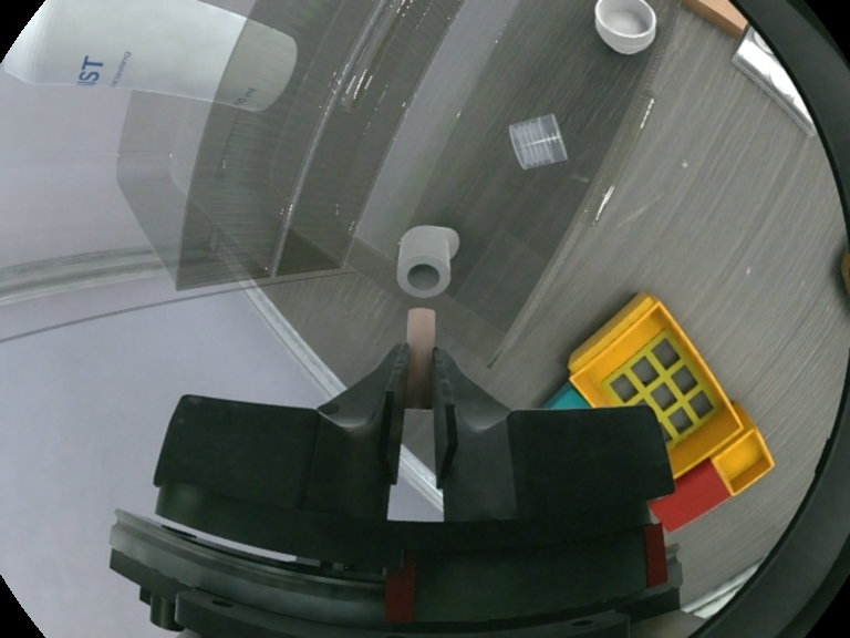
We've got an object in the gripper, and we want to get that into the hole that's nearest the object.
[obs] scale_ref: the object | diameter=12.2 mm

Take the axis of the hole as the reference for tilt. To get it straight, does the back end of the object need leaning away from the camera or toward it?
Toward the camera
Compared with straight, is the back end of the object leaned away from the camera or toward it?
Away from the camera
